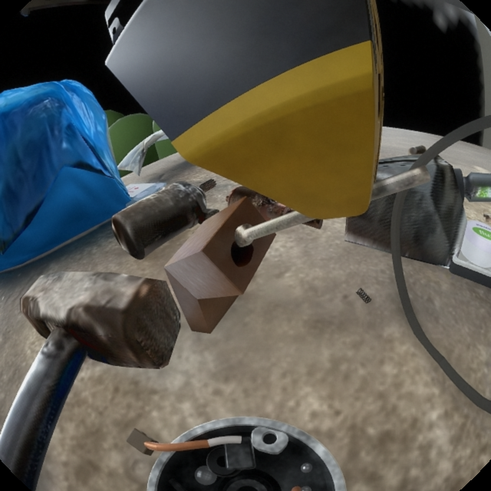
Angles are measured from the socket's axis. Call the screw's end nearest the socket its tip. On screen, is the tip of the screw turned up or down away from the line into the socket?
up

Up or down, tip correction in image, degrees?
Down 2°

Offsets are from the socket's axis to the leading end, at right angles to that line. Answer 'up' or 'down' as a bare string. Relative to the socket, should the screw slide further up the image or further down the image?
down
